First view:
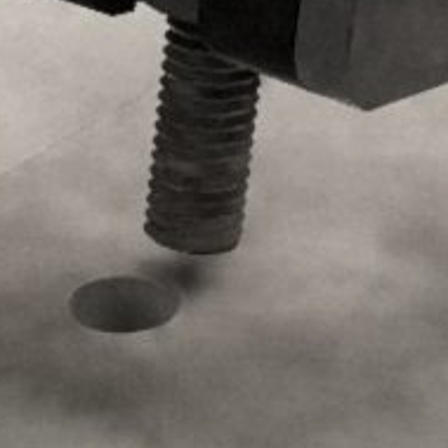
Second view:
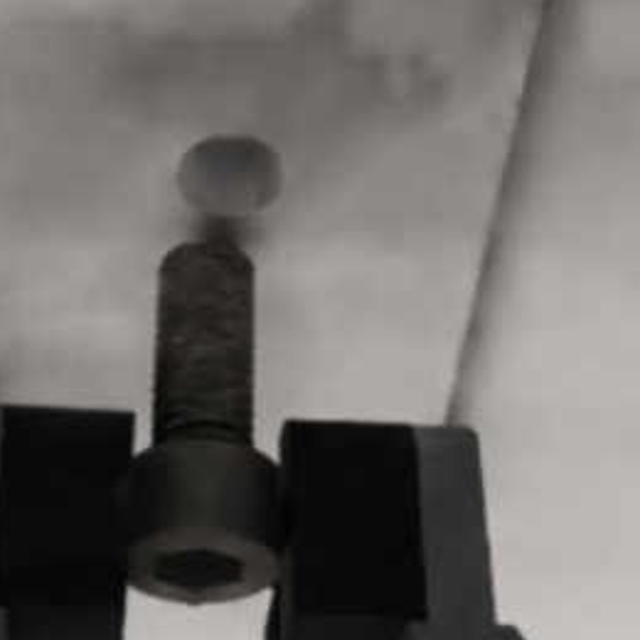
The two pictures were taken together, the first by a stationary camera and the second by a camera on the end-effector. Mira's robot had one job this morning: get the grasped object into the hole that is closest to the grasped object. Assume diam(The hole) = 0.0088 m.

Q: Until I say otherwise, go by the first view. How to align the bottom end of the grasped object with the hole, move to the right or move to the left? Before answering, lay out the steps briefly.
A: Leading end at (192, 237), hole at (123, 303)
Gap along the axis ≈ 3.7 mm
Pushed straight in, it lands at (192, 275)
Its miss has a component of 69.3 px to the right
Scale that way ≈ 12.14 px/mm
Offset = 69.3 / 12.14 = 5.7 mm
Final answer: left
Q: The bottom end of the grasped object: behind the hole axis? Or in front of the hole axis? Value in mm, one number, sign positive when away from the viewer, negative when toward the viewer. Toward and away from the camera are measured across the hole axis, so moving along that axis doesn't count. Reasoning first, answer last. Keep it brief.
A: The first view: leading end at (192, 237), hole at (123, 303)
The second view: leading end at (206, 266), hole at (231, 177)
Let g be the gap along the axis, d the offset away from the first view's camera, and s the offset to the right in the first view
s ≈ 5.7 mm
In the first view it looks 5.4 mm out along the axis: 0.86 g + 0.52 d - 0.01 s = 5.4
In the second view it looks -2.2 mm across the axis (right is positive): 0.57 d - 0.82 s = -2.2
Solving: g = 3.7 mm, d = 4.3 mm
Final answer: +4.3
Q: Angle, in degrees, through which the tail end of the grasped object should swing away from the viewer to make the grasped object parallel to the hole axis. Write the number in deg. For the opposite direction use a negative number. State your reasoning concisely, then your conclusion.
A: If it were straight, the grasped object would be seen about 60° from end-on
It's seen about 68° from end-on
Its tail end leans 68 - 60 = 8° away from the viewer, so its leading end points toward the viewer
Final answer: -8
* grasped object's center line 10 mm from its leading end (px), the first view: (205, 124)
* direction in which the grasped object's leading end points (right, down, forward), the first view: [-0.07, 0.92, 0.38]
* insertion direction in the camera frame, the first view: [0.05, 0.87, 0.50]
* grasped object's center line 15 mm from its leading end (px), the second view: (203, 418)
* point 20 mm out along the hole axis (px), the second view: (232, 351)
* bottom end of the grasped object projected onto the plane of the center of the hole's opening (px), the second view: (206, 237)
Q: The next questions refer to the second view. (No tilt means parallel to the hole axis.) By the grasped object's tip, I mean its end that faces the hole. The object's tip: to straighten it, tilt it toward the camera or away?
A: Away, by 10°.
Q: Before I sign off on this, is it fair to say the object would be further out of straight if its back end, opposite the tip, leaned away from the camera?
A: Yes
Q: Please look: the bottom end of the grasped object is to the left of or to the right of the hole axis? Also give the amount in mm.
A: 2.1 mm left
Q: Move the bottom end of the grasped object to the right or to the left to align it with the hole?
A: right
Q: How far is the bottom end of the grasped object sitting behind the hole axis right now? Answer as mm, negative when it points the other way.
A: +6.9
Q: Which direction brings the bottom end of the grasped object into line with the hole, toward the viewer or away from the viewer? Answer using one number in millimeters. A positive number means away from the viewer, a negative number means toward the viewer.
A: -6.9
